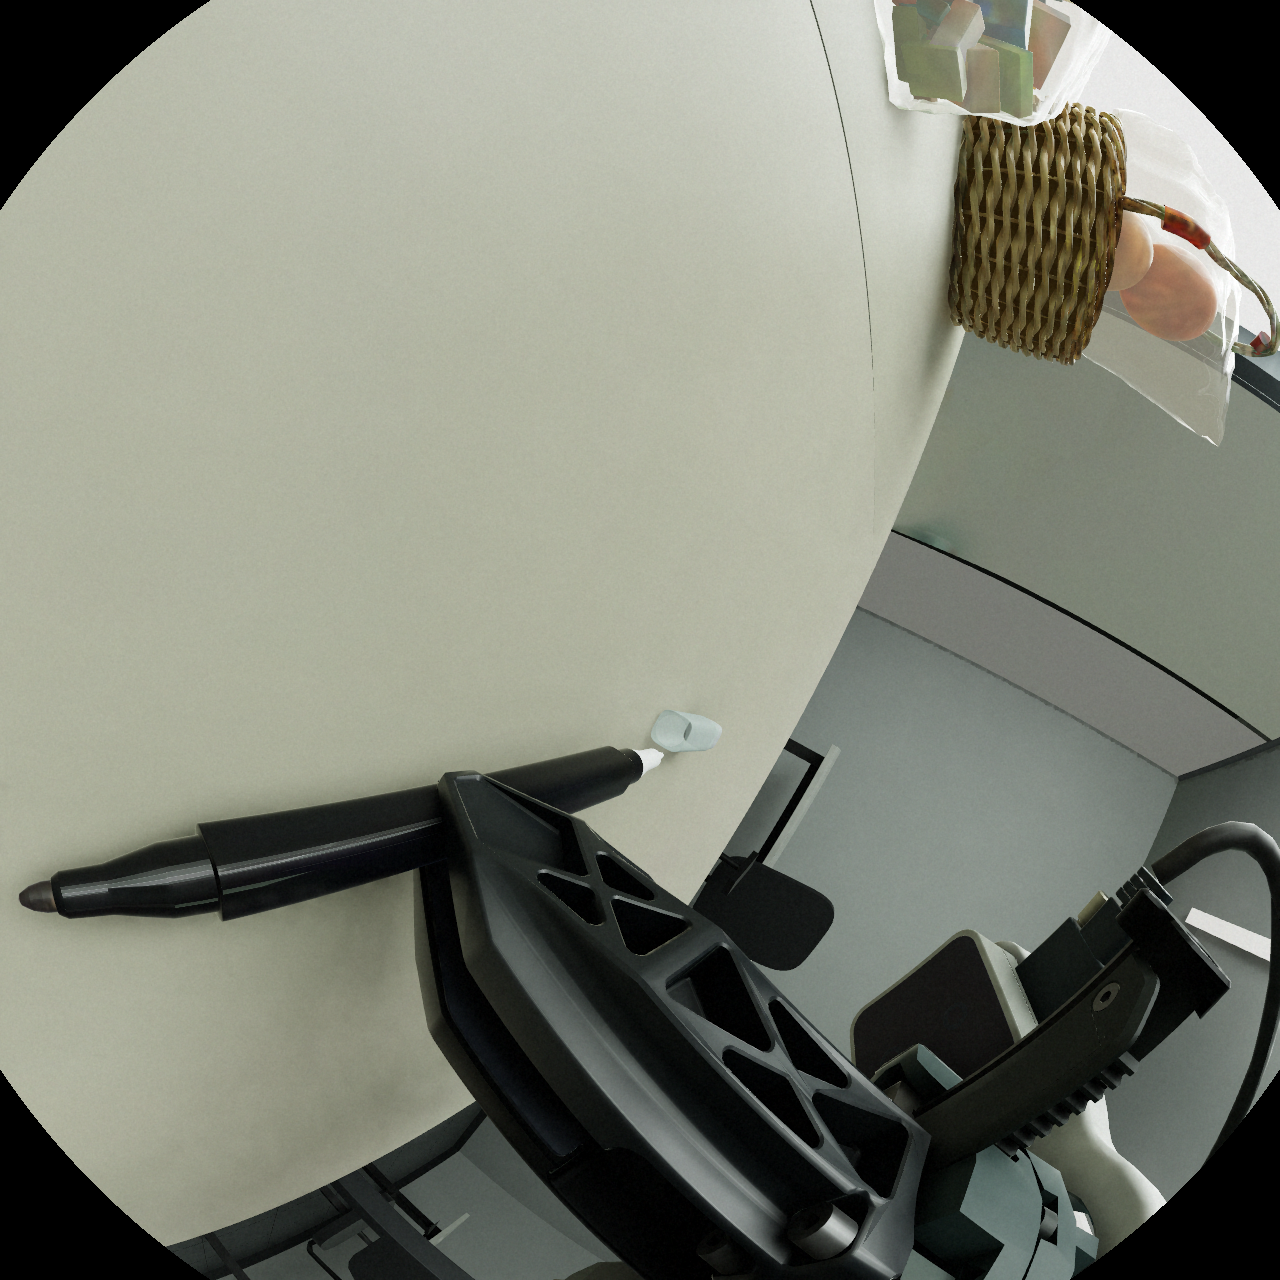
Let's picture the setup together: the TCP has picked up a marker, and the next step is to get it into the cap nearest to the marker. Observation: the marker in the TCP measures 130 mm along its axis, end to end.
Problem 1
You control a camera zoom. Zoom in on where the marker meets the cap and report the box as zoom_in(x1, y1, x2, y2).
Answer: zoom_in(590, 700, 740, 850)
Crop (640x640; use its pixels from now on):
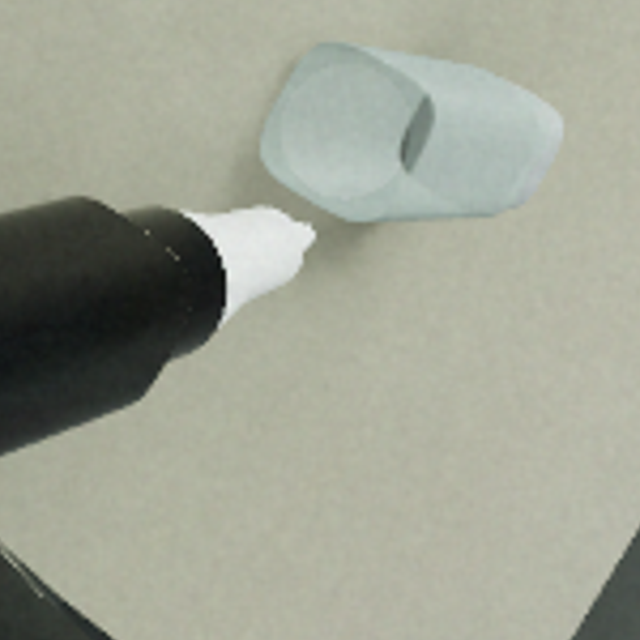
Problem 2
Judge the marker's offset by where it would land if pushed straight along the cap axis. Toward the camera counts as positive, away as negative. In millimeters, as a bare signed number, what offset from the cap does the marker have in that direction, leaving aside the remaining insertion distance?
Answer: 1.7
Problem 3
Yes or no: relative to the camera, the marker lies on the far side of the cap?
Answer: No
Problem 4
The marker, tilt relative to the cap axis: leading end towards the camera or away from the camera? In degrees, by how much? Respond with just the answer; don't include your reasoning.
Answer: Towards, 5°
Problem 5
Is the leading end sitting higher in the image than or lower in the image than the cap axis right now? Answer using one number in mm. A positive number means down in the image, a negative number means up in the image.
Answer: 6.4
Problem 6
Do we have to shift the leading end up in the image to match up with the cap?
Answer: Yes
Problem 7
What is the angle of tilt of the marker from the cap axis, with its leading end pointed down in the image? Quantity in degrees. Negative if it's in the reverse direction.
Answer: -8
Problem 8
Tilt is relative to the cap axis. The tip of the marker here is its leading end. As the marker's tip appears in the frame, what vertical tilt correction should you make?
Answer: Tip tilted down
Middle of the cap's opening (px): (345, 131)
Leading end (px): (308, 233)
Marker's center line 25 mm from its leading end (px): (81, 307)
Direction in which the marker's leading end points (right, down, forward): [0.49, 0.04, 0.87]
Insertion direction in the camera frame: [0.41, 0.18, 0.89]
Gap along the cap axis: 10.2 mm
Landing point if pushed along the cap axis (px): (368, 230)
